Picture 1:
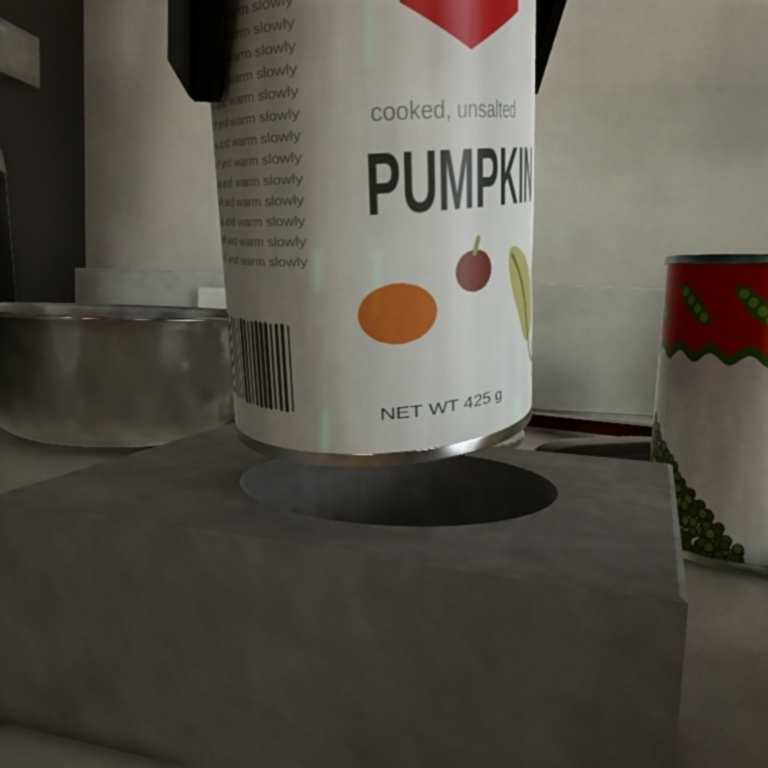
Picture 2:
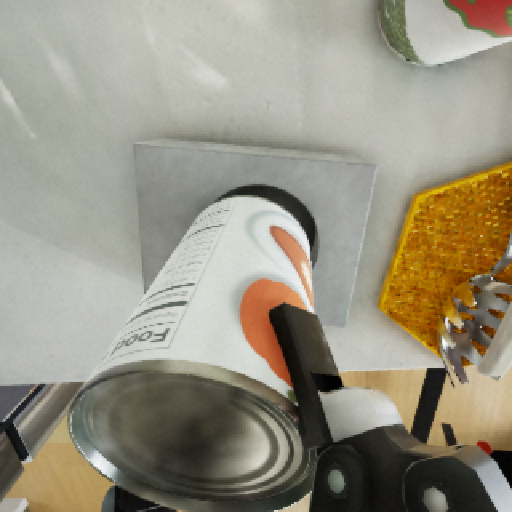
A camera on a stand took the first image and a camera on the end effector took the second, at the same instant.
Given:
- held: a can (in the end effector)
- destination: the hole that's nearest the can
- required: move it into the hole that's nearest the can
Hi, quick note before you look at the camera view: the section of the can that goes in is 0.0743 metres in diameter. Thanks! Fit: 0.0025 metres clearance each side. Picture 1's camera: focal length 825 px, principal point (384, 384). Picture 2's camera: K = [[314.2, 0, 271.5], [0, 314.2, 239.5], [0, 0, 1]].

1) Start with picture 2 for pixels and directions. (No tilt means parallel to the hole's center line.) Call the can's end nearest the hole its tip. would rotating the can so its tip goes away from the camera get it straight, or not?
yes
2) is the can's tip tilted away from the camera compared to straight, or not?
no
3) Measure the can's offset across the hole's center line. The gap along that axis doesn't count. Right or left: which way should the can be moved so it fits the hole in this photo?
right
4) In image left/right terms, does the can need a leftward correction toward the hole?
No
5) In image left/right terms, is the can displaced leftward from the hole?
Yes
